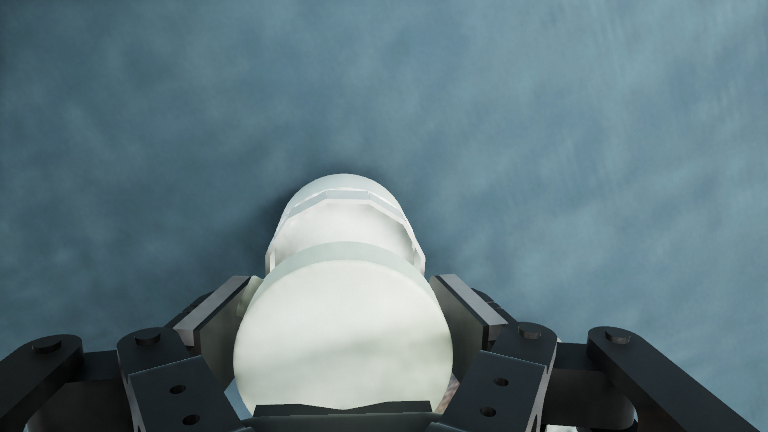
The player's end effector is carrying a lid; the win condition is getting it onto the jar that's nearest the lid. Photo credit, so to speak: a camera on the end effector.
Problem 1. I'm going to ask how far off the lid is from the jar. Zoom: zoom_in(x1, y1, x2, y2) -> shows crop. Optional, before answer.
zoom_in(190, 90, 530, 430)
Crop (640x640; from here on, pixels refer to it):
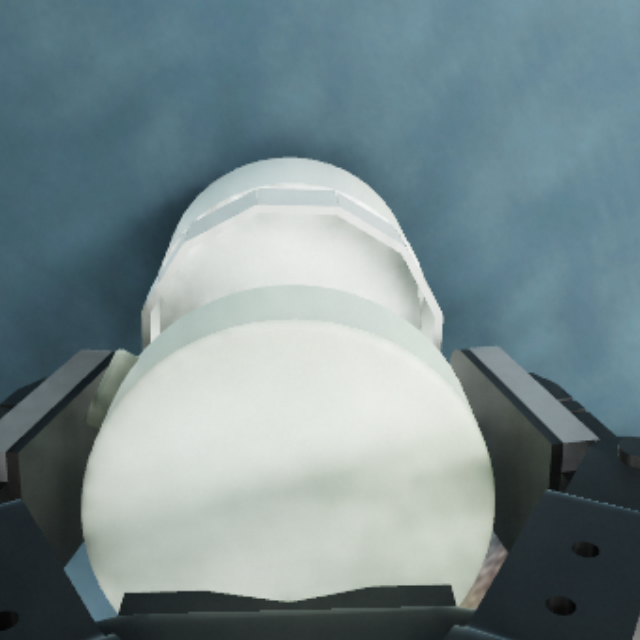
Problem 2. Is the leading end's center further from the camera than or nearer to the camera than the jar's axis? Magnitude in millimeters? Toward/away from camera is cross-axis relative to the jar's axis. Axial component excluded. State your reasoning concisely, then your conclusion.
Leading end at (291, 458), jar at (293, 351)
Gap along the axis ≈ 25.2 mm
Pushed straight on, it lands at (288, 387)
Its miss has a component of 35.9 px further from the camera
Scale that way ≈ 5.45 px/mm
Offset = 35.9 / 5.45 = 6.6 mm
Final answer: 6.6 mm further
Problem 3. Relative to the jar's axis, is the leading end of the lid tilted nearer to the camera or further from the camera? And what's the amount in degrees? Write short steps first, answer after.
If it were straight, the lid would be seen about 28° from end-on
It's seen about 28° from end-on
Its tail end leans 28 - 28 = 0°
Final answer: 0°
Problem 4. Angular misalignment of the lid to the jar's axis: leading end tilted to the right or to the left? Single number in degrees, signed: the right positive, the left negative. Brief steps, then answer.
Leading end at (291, 458)
10 mm back along its center line: (291, 494)
If it were straight, that would be at (293, 494)
The difference has a component of 1.7 px to the left
At about 7.41 px/mm, that's 1.7 / 7.41 = 0.2 mm
Its tail end leans asin(0.2 / 10) = 1° that way, so its leading end points to the right
Final answer: +1
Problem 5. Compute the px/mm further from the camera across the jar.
5.5
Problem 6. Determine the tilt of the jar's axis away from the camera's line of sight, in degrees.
22
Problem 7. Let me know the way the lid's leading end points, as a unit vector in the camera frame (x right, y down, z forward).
[-0.07, -0.25, 0.96]
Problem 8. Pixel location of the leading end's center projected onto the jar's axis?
(297, 416)
